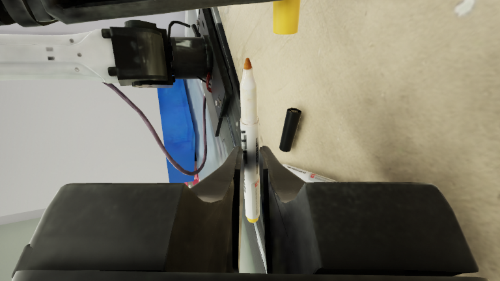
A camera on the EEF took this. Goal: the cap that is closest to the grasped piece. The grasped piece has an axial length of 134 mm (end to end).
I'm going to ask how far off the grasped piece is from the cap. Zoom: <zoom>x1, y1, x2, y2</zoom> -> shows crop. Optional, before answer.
<zoom>140, 0, 320, 180</zoom>
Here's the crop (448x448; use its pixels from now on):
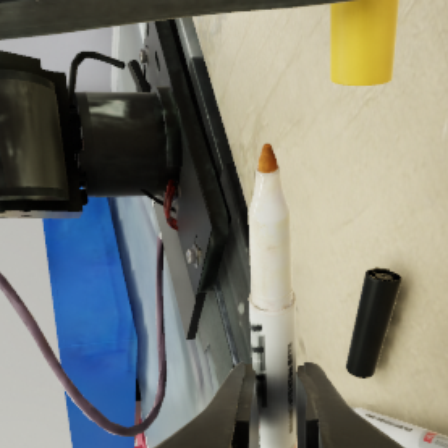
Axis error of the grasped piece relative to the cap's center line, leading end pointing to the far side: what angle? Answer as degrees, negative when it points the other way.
-10
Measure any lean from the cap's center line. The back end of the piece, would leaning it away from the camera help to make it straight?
No
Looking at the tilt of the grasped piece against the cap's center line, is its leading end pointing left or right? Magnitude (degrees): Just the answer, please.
Right, 1°
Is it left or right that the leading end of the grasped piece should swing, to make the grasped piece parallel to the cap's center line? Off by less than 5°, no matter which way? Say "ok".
ok
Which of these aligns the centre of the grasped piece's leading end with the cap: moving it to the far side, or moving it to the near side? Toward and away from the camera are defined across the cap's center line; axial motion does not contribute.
Far side
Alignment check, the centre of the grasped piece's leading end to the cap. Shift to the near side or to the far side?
Far side
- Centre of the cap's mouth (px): (361, 79)
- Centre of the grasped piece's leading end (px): (267, 143)
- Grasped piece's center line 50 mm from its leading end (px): (274, 353)
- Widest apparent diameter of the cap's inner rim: 54 px
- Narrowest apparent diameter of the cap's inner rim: 11 px
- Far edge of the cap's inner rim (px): (359, 74)
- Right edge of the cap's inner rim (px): (388, 79)
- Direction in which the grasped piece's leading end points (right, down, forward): [-0.02, -0.73, -0.69]
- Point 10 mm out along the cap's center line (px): (358, 137)
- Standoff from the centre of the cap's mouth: 8.3 mm
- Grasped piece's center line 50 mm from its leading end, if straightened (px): (276, 377)
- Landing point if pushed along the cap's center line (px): (265, 93)
